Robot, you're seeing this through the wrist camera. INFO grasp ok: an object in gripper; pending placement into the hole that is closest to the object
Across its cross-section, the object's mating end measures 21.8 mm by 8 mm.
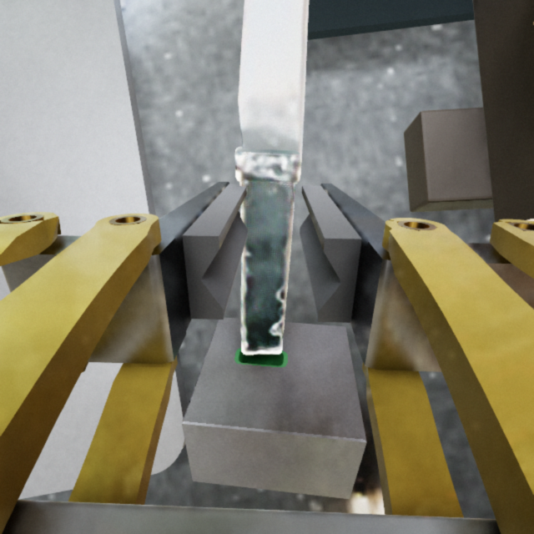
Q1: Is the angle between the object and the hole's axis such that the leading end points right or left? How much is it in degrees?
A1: 0.8° left

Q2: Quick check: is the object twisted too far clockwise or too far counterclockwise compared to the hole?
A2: counterclockwise

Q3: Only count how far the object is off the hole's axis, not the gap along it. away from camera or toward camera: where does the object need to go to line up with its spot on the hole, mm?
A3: toward camera, 2.0 mm

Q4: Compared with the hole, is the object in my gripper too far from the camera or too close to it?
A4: It's too far from the camera.

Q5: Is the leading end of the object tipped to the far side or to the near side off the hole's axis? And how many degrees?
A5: 0.7° to the near side

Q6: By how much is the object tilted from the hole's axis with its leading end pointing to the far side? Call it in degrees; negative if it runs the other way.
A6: -0.7

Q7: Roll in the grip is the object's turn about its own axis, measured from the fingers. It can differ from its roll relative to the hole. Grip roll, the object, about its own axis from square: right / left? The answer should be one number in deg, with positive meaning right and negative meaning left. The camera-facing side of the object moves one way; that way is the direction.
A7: 4.8

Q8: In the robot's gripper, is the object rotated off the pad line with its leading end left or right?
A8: left
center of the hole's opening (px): (261, 357)
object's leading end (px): (261, 351)
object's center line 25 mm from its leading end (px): (262, 313)
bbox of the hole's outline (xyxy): [238, 348, 283, 365]
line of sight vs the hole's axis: 43.8°
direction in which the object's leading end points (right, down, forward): [-0.03, 0.87, 0.49]
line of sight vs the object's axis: 45.6°
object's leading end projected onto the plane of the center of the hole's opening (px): (261, 354)
